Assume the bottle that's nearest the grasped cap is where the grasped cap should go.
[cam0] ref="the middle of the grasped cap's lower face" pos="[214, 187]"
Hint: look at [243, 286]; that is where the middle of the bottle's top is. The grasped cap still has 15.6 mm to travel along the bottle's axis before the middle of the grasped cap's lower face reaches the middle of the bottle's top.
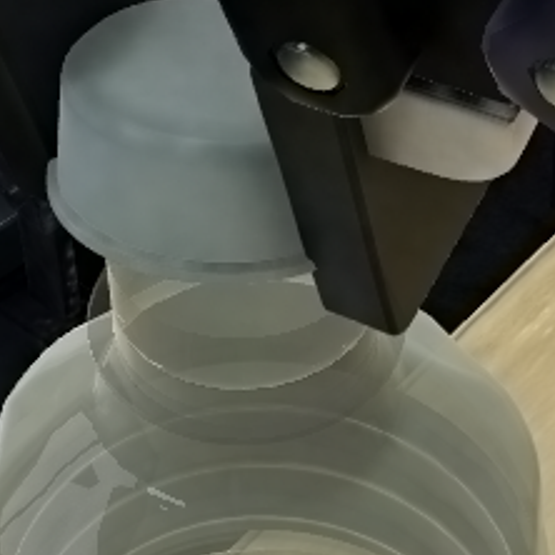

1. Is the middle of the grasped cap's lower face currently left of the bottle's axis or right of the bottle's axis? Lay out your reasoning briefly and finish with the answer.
Lower end at [214, 187], bottle at [243, 286]
Gap along the axis ≈ 15.6 mm
Pushed straight on, it lands at [220, 305]
Its miss has a component of 23.5 px left
Scale that way ≈ 10.7 px/mm
Offset = 23.5 / 10.7 = 2.2 mm
So: left
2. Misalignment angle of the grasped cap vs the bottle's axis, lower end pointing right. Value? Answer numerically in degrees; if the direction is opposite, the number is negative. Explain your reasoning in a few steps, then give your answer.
Lower end at [214, 187]
10 mm back along its center line: [221, 87]
If it were straight, that would be at [209, 102]
The difference has a component of 13.0 px right
At about 12.05 px/mm, that's 13.0 / 12.05 = 1.1 mm
Its upper end leans asin(1.1 / 10) = 6° that way, so its lower end points left
So: -6
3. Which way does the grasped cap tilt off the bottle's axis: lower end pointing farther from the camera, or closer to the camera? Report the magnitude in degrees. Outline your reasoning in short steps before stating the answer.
Lower end at [214, 187]
10 mm back along its center line: [221, 87]
If it were straight, that would be at [209, 102]
The difference has a component of 16.4 px farther from the camera
At about 8.11 px/mm, that's 16.4 / 8.11 = 2.0 mm
Its upper end leans asin(2.0 / 10) = 12° that way, so its lower end points closer to the camera
So: 12° closer
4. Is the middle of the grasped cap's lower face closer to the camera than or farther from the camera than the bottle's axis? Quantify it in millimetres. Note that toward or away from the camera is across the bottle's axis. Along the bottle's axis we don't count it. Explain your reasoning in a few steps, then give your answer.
Lower end at [214, 187], bottle at [243, 286]
Gap along the axis ≈ 15.6 mm
Pushed straight on, it lands at [220, 305]
Its miss has a component of 17.8 px closer to the camera
Scale that way ≈ 7.93 px/mm
Offset = 17.8 / 7.93 = 2.2 mm
So: 2.2 mm closer
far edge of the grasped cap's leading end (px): [206, 101]
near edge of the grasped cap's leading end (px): [222, 287]
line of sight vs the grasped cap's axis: 57°
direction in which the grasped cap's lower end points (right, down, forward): [0.02, 0.78, 0.63]
